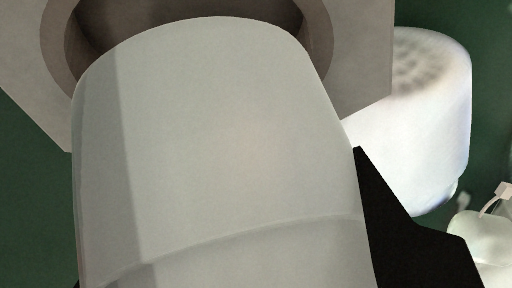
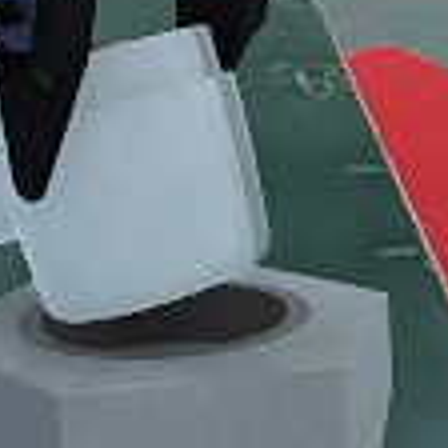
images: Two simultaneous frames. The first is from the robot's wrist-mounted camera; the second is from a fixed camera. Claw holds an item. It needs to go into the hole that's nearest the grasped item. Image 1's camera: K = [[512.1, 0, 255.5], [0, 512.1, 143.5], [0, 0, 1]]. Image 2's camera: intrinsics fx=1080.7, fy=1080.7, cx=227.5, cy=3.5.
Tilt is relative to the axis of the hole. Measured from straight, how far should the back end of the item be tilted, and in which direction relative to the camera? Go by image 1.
9°, toward the camera
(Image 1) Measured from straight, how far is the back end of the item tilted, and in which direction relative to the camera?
9°, away from the camera
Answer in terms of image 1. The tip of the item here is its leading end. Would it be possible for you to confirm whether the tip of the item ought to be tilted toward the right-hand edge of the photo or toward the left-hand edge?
It ought to be tilted toward the right-hand edge.
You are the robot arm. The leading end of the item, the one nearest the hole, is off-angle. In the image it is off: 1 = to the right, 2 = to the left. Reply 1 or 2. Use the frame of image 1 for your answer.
2
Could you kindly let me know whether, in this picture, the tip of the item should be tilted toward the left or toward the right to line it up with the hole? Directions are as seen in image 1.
The tip should be tilted toward the right.
